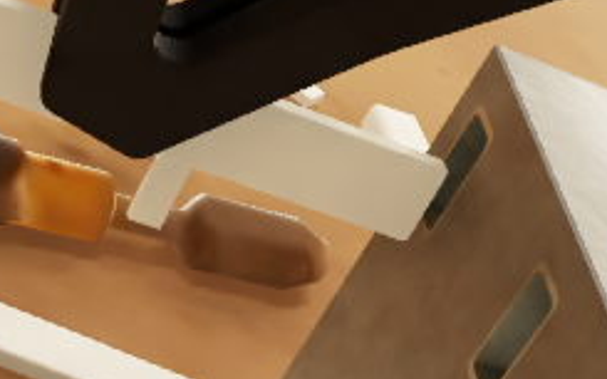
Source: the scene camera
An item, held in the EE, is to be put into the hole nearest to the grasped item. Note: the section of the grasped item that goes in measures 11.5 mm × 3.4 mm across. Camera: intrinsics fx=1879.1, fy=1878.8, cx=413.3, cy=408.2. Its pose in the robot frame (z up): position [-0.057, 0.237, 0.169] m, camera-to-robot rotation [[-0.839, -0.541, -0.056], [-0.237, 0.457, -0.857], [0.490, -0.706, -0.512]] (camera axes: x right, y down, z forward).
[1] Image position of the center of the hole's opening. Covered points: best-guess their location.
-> (452, 172)

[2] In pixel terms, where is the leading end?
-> (426, 202)

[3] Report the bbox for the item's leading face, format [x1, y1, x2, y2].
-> [402, 158, 451, 245]

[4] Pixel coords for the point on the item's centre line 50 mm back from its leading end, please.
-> (53, 66)

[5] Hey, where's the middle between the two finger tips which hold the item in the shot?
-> (85, 119)

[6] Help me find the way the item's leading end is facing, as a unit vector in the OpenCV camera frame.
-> [0.86, 0.26, 0.44]

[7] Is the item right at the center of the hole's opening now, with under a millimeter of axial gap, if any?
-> No

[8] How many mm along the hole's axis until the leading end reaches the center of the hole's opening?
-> 3.4 mm

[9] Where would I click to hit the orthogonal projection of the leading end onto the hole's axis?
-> (430, 164)

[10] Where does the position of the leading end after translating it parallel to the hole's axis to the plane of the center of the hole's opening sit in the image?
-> (448, 210)

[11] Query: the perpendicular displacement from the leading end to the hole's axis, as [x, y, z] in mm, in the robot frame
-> [2.1, -3.9, 3.0]

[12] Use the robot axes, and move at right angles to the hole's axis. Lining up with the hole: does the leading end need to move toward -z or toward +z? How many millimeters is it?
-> +z, 3.0 mm

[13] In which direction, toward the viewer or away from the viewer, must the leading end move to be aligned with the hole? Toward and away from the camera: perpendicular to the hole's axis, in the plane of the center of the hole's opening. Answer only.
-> Away

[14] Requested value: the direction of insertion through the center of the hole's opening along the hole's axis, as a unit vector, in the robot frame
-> [-0.88, -0.48, 0.00]

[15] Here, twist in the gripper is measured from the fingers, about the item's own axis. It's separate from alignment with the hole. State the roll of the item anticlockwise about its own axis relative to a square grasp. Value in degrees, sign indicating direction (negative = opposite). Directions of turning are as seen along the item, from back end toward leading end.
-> 2

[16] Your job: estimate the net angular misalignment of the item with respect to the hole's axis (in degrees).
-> 1 degree
